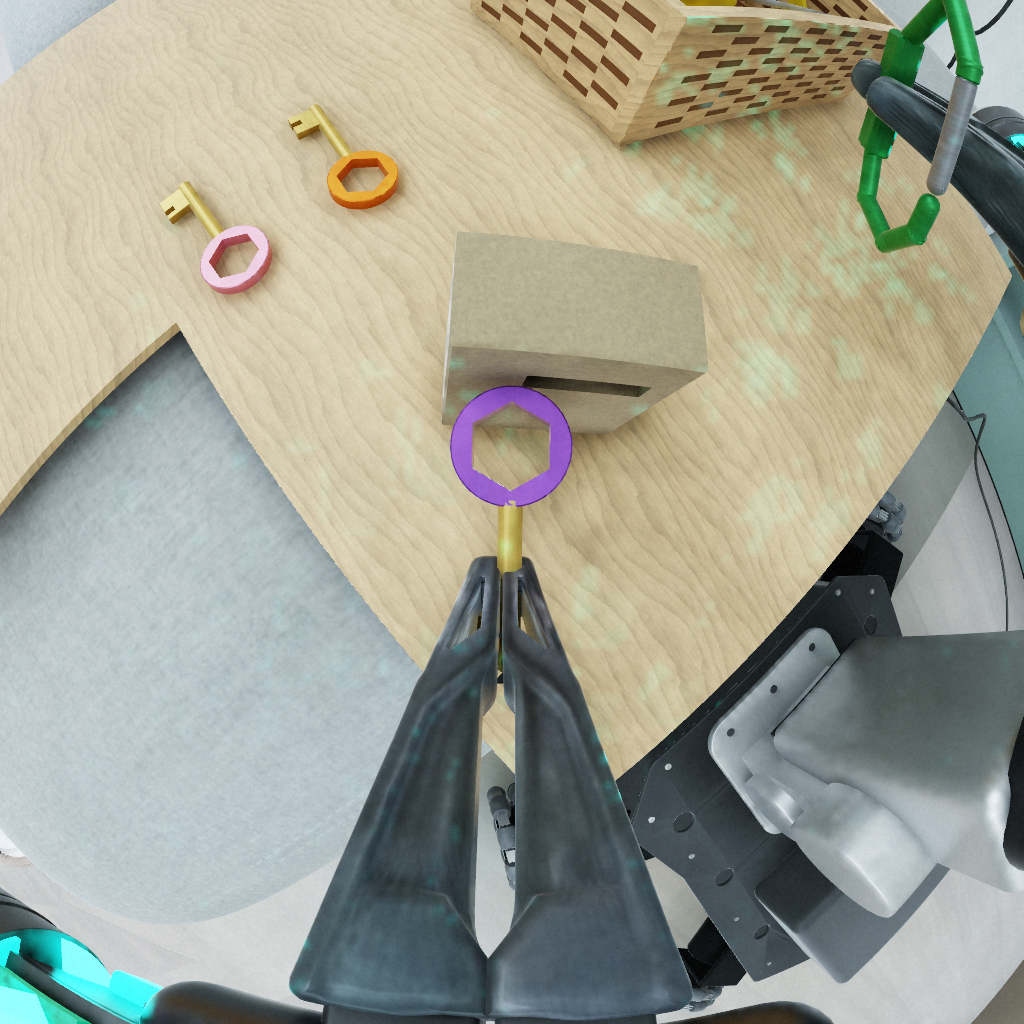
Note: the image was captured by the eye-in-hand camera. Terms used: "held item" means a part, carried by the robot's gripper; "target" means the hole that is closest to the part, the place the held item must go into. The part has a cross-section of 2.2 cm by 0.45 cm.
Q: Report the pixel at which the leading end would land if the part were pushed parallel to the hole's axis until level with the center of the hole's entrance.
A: [512, 377]
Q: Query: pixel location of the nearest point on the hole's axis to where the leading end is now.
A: [586, 396]
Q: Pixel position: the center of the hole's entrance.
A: [586, 386]
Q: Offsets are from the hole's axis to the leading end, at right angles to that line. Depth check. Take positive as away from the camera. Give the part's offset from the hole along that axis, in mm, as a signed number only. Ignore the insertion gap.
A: -4.9
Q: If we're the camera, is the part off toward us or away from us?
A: toward us
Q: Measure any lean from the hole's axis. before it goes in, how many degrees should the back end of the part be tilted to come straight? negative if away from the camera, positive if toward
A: +7°
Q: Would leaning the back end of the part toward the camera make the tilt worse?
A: No
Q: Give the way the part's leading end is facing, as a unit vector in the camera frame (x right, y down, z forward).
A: [0.02, -1.00, -0.05]
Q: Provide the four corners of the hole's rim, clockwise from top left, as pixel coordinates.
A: [527, 375], [652, 387], [638, 397], [520, 386]
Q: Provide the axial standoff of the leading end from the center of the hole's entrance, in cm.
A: 0.19
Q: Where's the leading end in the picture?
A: [512, 387]
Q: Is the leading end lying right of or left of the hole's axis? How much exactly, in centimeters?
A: 1.40 cm left
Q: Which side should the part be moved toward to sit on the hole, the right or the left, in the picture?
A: right
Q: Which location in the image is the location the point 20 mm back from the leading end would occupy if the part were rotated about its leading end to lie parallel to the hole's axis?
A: [510, 495]
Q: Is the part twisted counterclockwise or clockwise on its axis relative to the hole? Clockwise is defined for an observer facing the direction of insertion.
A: counterclockwise
